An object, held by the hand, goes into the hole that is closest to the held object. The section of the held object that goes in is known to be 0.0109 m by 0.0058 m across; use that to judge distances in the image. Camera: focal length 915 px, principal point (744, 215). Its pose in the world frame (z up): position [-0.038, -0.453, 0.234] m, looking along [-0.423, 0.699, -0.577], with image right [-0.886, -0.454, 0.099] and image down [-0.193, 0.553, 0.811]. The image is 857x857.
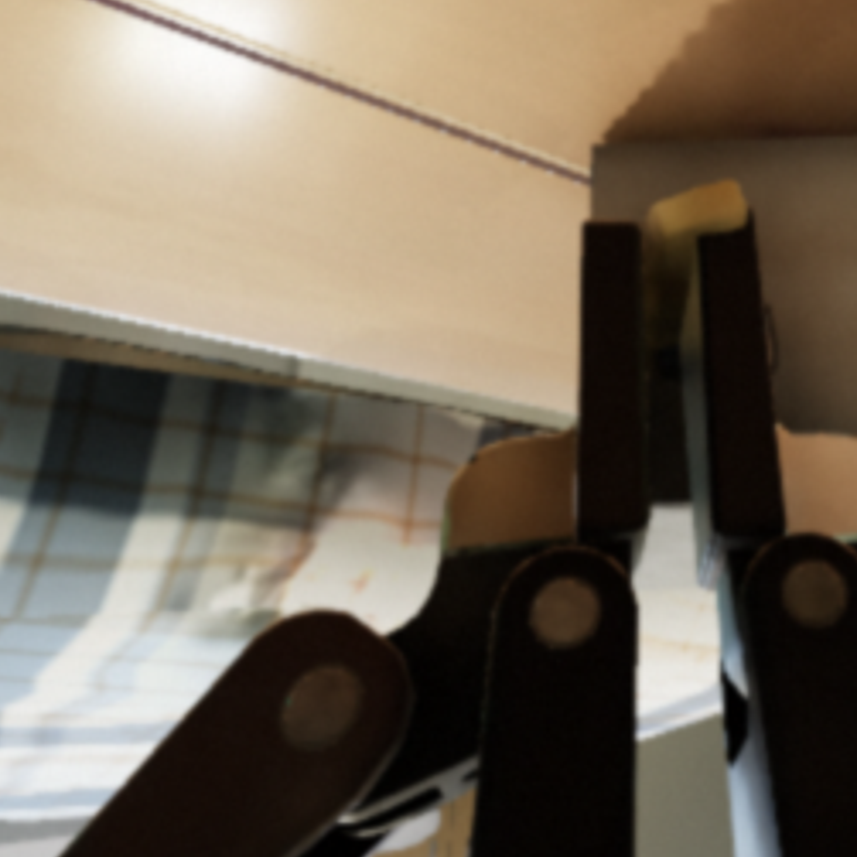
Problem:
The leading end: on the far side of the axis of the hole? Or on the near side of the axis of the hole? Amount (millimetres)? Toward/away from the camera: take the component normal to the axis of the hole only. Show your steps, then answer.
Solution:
Leading end at (676, 332), hole at (713, 343)
Gap along the axis ≈ 1.7 mm
Pushed straight in, it lands at (677, 338)
Its miss has a component of 5.9 px to the far side
Scale that way ≈ 6.62 px/mm
Offset = 5.9 / 6.62 = 0.9 mm
Answer: Far side, 0.9 mm
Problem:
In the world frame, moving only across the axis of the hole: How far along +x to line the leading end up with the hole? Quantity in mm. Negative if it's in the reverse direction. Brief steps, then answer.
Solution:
Move right ≈ 4.9 mm, along [-0.91, -0.42, 0.06]
Move to the far side ≈ -0.9 mm, along [-0.05, -0.02, -1.00]
x: 4.9 × -0.91 + -0.9 × -0.05 = -4.4 mm
Answer: -4.4
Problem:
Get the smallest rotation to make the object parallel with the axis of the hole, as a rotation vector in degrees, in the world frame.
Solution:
[-3, -1, 7]
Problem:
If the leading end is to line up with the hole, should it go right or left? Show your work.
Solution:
Leading end at (676, 332), hole at (713, 343)
Gap along the axis ≈ 1.7 mm
Pushed straight in, it lands at (677, 338)
Its miss has a component of 36.2 px left
Scale that way ≈ 7.42 px/mm
Offset = 36.2 / 7.42 = 4.9 mm
Answer: Right
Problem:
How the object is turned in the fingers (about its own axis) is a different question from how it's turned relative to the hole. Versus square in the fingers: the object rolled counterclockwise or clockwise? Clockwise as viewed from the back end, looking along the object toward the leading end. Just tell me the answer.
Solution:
Counterclockwise
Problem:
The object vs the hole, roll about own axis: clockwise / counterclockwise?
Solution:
Counterclockwise
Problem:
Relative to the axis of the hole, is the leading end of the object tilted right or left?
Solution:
Left
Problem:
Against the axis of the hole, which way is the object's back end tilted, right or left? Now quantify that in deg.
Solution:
Right, 7 deg
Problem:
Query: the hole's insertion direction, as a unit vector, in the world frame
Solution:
[-0.42, 0.91, 0.00]
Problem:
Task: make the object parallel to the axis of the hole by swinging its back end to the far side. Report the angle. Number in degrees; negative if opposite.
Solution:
-4
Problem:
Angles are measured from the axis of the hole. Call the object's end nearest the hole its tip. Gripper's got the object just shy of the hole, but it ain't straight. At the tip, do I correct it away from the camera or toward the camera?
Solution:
Away
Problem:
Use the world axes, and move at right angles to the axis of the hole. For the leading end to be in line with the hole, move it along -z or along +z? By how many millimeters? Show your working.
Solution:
Move right ≈ 4.9 mm, along [-0.91, -0.42, 0.06]
Move to the far side ≈ -0.9 mm, along [-0.05, -0.02, -1.00]
z: 4.9 × 0.06 + -0.9 × -1.0 = 1.2 mm
Answer: +z, 1.2 mm
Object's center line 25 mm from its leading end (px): (698, 214)
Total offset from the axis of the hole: 5.0 mm
